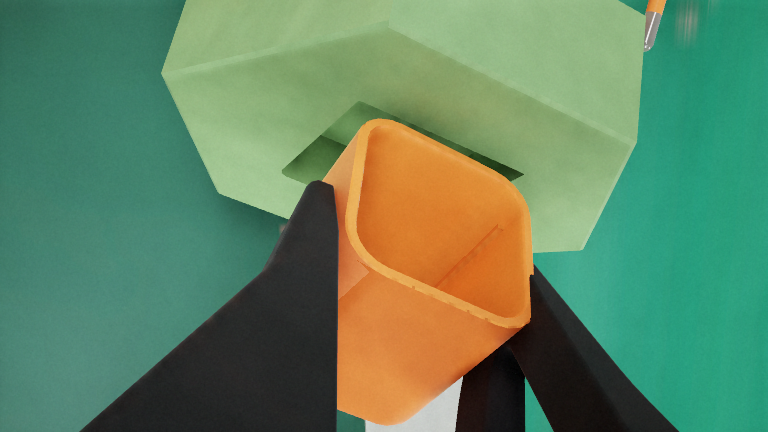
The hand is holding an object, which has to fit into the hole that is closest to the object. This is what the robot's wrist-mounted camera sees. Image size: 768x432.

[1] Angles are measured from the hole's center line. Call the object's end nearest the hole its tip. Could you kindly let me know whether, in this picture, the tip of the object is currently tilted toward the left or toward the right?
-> The tip is tilted toward the left.
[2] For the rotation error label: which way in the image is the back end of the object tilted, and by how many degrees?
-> Right, 4°
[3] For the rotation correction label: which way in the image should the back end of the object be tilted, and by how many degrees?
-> Left, 4°
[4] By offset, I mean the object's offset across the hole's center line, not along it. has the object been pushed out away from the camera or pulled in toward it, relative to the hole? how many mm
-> pulled in toward the camera, 6.4 mm
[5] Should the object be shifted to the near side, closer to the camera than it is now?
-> No
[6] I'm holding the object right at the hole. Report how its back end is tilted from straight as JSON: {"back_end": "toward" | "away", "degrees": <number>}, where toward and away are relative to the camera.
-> {"back_end": "toward", "degrees": 22}
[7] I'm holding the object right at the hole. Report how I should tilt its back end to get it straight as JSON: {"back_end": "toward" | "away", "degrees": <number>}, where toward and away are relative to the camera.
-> {"back_end": "away", "degrees": 22}
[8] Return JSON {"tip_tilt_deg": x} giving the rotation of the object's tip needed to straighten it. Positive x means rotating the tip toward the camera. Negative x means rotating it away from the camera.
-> {"tip_tilt_deg": 22}
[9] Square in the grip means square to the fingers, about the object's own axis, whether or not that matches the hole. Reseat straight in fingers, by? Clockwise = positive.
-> -5°
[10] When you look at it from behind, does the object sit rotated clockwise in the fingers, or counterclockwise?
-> clockwise
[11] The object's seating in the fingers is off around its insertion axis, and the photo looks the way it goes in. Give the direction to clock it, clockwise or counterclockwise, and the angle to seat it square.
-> counterclockwise, 5°
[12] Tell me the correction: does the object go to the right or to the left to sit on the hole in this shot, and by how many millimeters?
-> To the left, 1.6 millimeters
